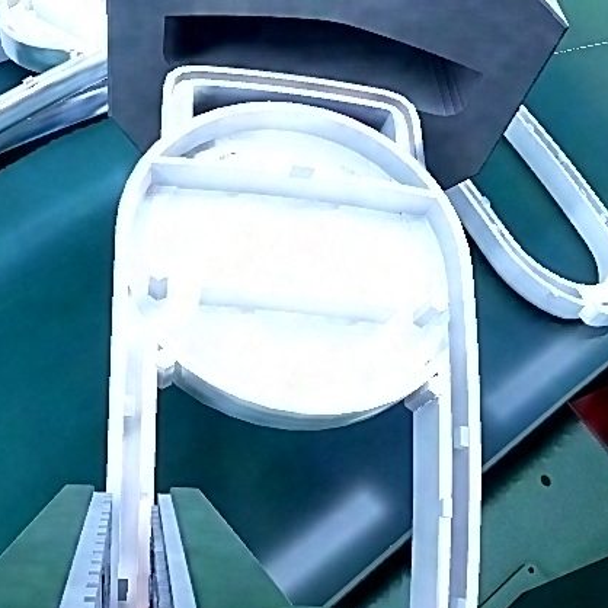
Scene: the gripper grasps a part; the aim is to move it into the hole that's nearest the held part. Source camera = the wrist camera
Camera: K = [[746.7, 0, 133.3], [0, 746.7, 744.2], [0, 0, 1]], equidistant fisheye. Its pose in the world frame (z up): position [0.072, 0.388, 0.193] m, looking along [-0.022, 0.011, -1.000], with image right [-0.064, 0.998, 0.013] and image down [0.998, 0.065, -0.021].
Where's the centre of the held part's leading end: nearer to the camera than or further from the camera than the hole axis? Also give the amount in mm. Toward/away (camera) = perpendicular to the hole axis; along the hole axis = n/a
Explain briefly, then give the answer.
Leading end at [288, 89], hole at [325, 56]
Gap along the axis ≈ 11.7 mm
Pushed straight in, it lands at [286, 58]
Its miss has a component of 1.2 px further from the camera
Scale that way ≈ 3.56 px/mm
Offset = 1.2 / 3.56 = 0.3 mm
=> further, 0.3 mm
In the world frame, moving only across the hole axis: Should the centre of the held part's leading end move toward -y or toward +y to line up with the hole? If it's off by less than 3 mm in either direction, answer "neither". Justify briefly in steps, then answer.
Move to the right ≈ 7.9 mm, along [0.00, 0.97, 0.26]
Move further from the camera ≈ -0.3 mm, along [0.00, 0.26, -0.97]
y: 7.9 × 0.97 + -0.3 × 0.26 = 7.6 mm
=> +y
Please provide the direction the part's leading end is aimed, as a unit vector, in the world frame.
[-0.98, -0.04, 0.21]
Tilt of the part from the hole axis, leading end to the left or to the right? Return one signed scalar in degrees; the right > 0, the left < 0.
+1
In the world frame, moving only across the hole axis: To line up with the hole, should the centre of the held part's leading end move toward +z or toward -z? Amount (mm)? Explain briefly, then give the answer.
Move to the right ≈ 7.9 mm, along [0.00, 0.97, 0.26]
Move further from the camera ≈ -0.3 mm, along [0.00, 0.26, -0.97]
z: 7.9 × 0.26 + -0.3 × -0.97 = 2.3 mm
=> +z, 2.3 mm
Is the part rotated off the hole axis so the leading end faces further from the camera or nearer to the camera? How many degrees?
nearer, 12 deg
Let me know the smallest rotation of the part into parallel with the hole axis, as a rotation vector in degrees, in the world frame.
[0, -12, -2]
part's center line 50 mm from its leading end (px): [297, 303]
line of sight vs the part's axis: 51 deg
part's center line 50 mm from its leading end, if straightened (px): [299, 272]
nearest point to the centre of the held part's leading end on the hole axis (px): [329, 87]
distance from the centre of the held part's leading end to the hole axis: 7.9 mm
